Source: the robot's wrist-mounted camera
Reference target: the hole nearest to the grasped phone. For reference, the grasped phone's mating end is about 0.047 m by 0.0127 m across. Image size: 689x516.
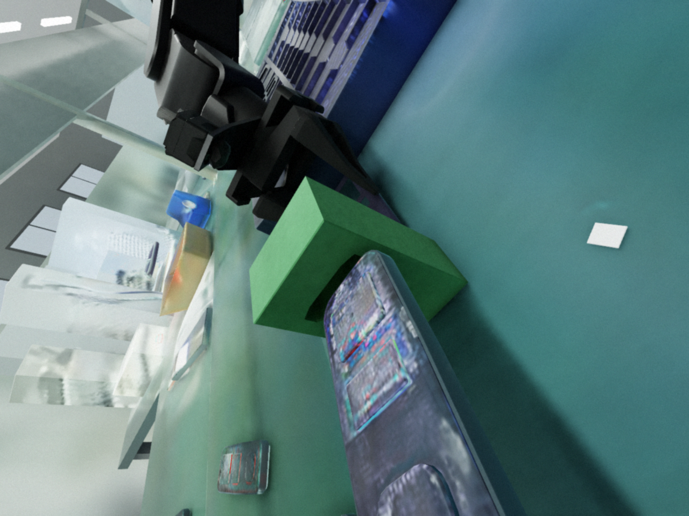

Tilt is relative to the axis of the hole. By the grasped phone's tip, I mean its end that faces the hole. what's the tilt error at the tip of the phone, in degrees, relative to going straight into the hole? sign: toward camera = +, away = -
-5°

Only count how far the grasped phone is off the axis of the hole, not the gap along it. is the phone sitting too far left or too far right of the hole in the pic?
too far right

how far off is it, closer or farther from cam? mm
closer, 11.2 mm

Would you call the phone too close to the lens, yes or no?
Yes

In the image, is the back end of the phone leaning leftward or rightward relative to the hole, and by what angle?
Leftward, 4°
